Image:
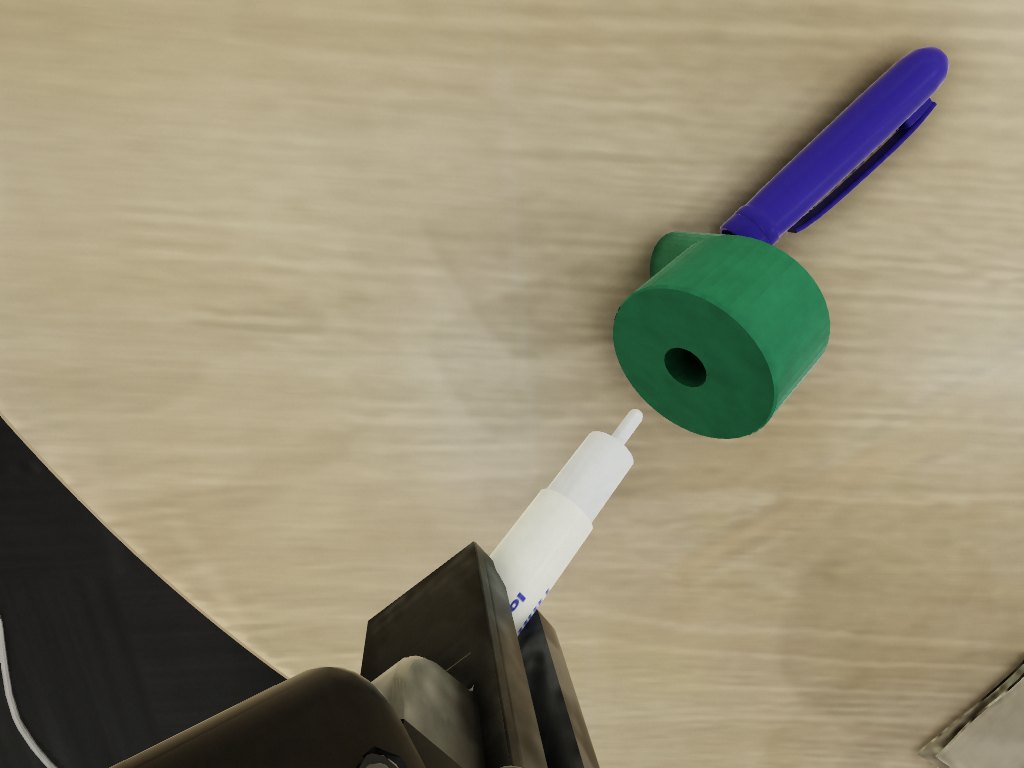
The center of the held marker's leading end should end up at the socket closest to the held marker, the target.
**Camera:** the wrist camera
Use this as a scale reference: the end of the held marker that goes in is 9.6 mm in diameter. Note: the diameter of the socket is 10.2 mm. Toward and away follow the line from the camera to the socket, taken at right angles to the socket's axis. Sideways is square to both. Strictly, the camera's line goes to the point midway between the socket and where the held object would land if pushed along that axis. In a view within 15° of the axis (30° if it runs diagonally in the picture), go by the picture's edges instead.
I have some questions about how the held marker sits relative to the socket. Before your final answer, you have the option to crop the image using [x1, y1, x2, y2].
[550, 230, 870, 550]
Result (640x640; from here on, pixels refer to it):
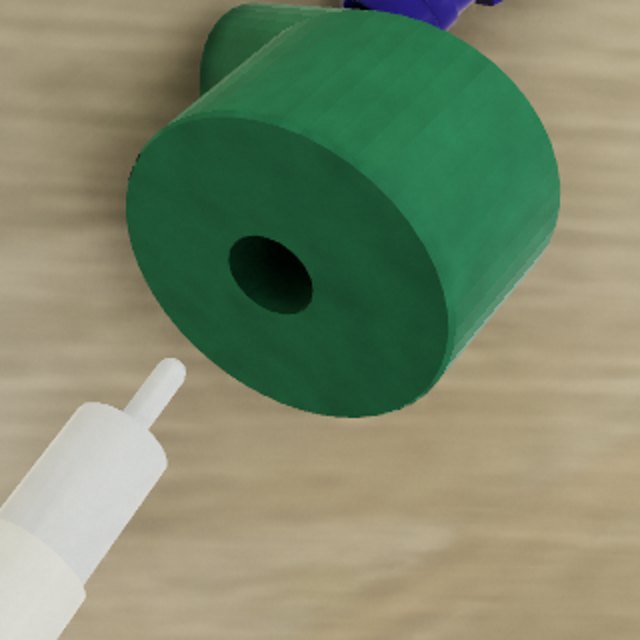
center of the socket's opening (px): (269, 275)
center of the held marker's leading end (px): (178, 362)
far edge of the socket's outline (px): (247, 296)
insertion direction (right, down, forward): [0.70, -0.57, 0.43]
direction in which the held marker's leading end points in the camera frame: [0.61, -0.66, 0.43]
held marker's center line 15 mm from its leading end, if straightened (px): (79, 459)
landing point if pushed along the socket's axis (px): (286, 256)
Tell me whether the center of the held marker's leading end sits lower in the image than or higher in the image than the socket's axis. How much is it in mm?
0.2 mm higher
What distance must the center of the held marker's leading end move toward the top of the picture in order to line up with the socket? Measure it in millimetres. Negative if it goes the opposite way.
-0.2
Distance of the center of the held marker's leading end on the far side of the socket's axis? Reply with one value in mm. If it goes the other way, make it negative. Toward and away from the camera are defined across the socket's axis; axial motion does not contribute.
-4.1
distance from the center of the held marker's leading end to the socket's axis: 4.1 mm
